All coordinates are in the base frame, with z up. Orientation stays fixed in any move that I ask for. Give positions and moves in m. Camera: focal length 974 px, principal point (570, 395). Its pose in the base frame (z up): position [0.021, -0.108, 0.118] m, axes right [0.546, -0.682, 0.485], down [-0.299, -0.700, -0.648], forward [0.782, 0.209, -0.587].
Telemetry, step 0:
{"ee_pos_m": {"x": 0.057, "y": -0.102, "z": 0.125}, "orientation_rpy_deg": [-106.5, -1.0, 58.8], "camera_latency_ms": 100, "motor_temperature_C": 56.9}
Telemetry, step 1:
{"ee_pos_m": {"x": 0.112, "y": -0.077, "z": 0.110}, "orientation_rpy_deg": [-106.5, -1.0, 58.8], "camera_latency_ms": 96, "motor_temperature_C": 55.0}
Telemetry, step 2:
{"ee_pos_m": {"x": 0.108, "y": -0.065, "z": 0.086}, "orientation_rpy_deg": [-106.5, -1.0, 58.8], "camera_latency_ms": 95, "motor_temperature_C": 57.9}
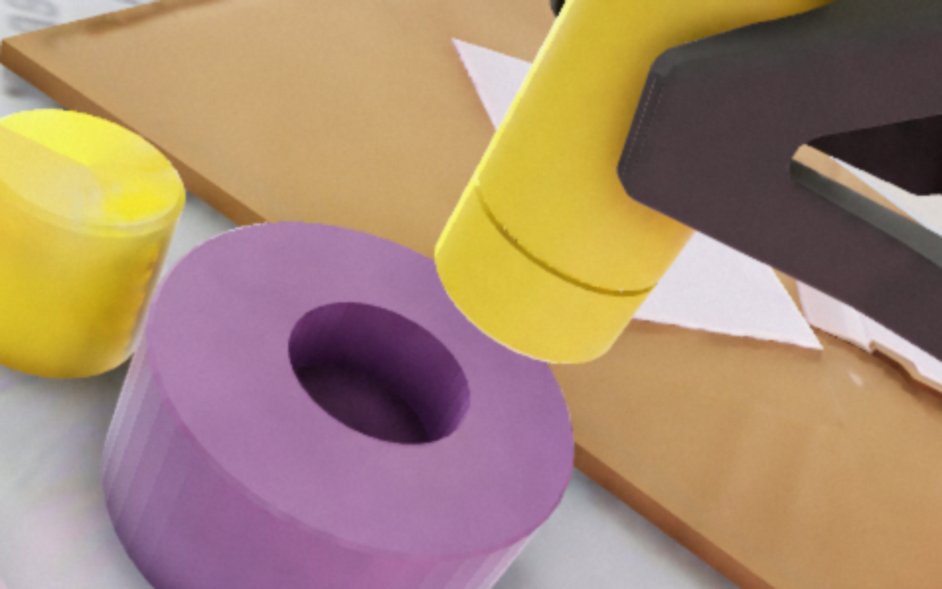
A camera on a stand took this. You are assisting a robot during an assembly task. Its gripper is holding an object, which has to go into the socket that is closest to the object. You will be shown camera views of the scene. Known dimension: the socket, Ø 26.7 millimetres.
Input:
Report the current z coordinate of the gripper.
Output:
0.086

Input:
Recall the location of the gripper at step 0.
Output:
{"x": 0.057, "y": -0.102, "z": 0.125}

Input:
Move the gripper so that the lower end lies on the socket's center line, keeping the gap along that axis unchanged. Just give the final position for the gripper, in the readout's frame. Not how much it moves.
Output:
{"x": 0.106, "y": -0.054, "z": 0.086}
